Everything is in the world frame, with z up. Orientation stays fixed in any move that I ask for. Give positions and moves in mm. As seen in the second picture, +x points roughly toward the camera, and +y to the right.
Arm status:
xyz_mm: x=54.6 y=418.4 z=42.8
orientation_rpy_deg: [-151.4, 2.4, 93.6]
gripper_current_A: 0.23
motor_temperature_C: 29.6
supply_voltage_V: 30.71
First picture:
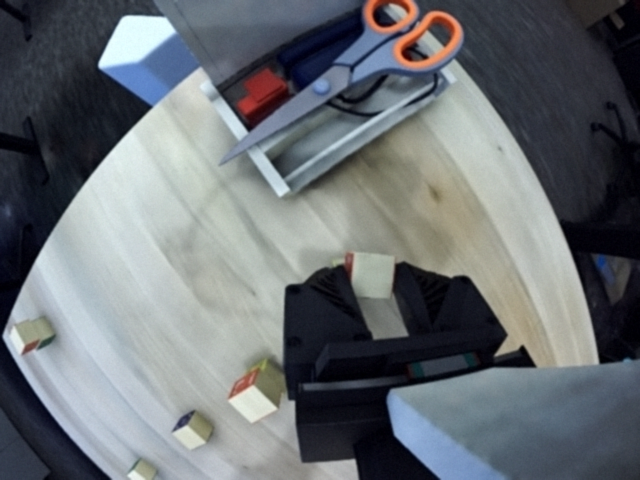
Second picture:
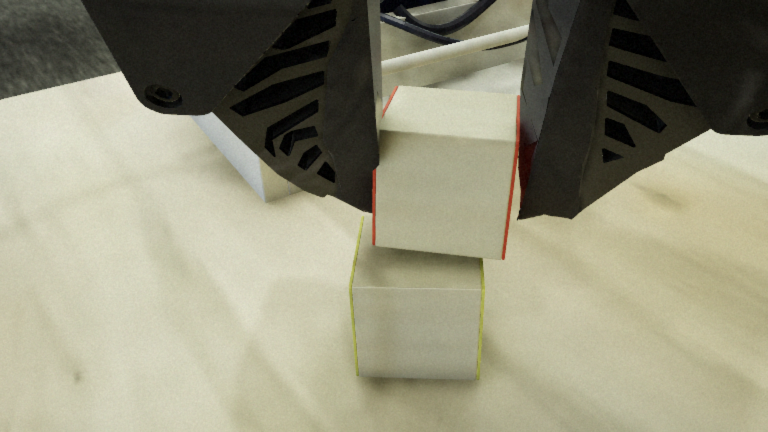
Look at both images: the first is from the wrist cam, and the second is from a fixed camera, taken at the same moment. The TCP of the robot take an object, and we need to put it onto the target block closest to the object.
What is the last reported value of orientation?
[-151.4, 2.4, 93.6]

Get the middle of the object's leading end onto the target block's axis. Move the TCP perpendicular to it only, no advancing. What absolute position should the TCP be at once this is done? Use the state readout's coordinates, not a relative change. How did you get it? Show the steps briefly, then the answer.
Now at x=54.6 y=418.4 z=42.8
Move by x=7.9 y=-5.6 z=0.0
x: 54.6 + 7.9 = 62.5
y: 418.4 - 5.6 = 412.8
z: 42.8 + 0.0 = 42.8
Answer: x=62.5 y=412.8 z=42.8
